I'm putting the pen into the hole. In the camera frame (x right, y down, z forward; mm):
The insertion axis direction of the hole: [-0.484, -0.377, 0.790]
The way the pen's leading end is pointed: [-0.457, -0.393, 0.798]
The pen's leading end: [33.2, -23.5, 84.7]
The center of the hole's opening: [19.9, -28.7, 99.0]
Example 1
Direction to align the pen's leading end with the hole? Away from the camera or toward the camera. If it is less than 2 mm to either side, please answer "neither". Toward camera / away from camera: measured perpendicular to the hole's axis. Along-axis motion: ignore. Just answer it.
Toward

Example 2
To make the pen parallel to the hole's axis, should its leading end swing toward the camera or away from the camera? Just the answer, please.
Toward

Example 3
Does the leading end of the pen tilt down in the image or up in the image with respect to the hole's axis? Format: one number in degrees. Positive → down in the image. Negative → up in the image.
-1

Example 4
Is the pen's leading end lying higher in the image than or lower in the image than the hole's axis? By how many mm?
2.4 mm higher
